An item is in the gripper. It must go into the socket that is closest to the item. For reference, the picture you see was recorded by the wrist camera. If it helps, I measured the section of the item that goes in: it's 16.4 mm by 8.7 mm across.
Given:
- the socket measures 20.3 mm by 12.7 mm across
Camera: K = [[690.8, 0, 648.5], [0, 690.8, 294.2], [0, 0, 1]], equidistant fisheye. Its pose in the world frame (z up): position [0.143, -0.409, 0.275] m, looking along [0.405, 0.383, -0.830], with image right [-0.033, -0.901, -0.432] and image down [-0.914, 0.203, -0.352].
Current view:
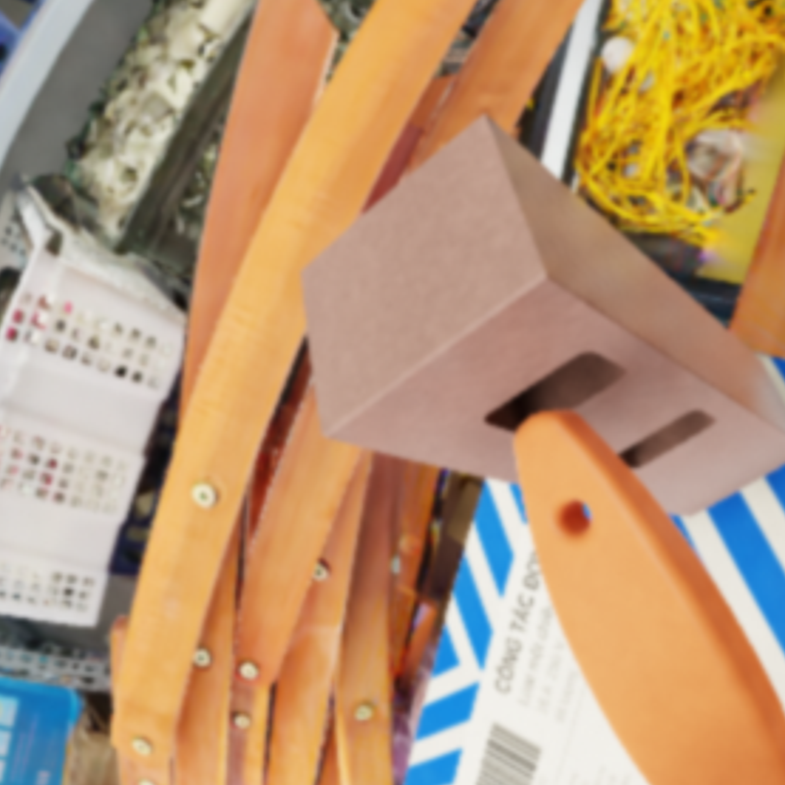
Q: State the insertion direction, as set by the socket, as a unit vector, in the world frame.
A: [0.92, 0.39, 0.00]
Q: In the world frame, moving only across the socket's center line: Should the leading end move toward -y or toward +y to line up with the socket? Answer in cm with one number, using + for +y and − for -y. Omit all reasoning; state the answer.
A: -0.19
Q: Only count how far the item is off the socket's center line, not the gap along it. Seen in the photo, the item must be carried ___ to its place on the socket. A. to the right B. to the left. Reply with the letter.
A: A
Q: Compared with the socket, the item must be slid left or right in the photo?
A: Right
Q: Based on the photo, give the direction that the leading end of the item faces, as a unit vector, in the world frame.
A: [0.90, 0.35, 0.26]
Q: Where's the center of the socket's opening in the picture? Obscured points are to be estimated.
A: (555,396)
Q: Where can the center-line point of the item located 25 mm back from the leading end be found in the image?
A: (619,573)
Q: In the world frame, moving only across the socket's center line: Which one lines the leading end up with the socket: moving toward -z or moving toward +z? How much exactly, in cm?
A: 0.27 cm -z
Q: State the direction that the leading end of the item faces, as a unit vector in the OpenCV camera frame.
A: [-0.46, -0.84, 0.29]
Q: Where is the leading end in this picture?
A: (539,415)
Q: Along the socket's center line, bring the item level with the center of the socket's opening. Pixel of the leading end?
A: (534,399)
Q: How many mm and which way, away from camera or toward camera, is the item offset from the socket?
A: 1.4 mm toward the camera.
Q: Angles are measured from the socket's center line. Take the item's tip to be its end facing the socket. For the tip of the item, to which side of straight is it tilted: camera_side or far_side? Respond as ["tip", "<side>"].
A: ["tip", "camera_side"]
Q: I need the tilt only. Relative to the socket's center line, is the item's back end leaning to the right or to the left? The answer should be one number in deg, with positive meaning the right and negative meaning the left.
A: 5
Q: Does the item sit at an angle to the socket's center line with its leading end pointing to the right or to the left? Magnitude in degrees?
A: 5 deg left
